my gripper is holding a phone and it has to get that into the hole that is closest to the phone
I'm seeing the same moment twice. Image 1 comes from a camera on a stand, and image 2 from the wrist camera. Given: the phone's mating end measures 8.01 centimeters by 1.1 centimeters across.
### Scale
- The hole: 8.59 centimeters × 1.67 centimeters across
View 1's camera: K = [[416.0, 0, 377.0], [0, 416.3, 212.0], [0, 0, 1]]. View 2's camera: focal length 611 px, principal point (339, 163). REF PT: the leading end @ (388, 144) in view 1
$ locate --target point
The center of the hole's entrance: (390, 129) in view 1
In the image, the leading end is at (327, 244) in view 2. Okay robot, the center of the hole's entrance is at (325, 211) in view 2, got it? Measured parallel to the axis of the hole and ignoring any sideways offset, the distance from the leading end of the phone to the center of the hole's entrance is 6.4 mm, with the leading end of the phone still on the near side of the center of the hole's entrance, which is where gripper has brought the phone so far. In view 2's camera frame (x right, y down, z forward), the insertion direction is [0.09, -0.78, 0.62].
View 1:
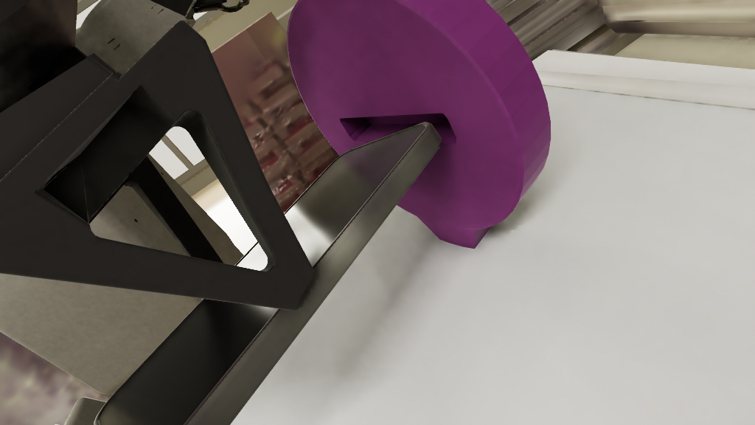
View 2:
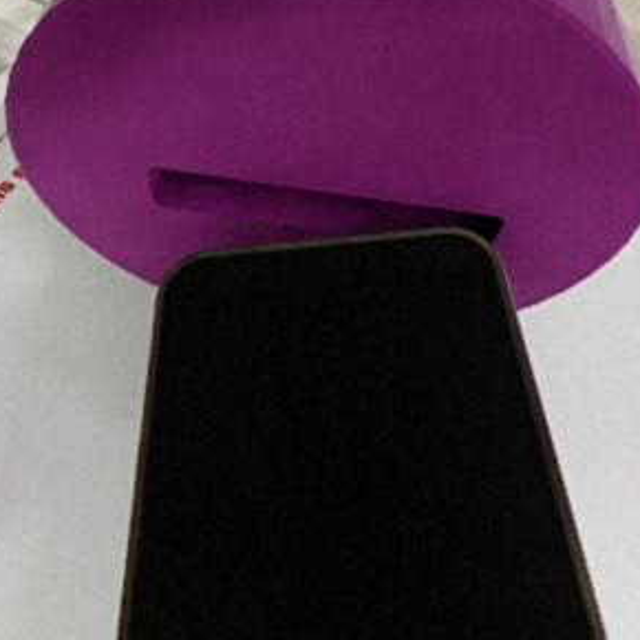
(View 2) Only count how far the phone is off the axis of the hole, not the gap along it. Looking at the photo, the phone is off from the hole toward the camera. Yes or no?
No
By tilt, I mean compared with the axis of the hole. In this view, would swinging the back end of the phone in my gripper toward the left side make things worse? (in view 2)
No
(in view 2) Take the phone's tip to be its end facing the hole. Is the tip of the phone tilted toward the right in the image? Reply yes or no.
no
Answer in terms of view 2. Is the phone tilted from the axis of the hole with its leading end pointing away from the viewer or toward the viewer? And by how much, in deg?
away, 1°
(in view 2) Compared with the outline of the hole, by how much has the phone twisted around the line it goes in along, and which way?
Anticlockwise, 10°.
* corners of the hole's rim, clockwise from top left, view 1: (338, 118), (444, 112), (459, 143), (352, 141)
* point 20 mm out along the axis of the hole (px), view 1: (366, 153)
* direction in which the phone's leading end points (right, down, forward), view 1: [0.53, -0.68, 0.50]
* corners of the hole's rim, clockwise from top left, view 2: (145, 166), (508, 218), (486, 252), (154, 206)
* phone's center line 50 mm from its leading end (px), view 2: (345, 467)
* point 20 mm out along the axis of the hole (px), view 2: (317, 285)
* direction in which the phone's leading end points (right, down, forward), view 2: [-0.08, -0.78, 0.62]
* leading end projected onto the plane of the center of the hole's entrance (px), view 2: (329, 222)
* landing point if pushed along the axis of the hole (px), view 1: (396, 136)
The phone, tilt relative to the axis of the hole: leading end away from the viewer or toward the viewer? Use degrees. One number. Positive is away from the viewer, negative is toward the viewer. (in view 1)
+9
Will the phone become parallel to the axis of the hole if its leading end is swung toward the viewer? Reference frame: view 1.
yes
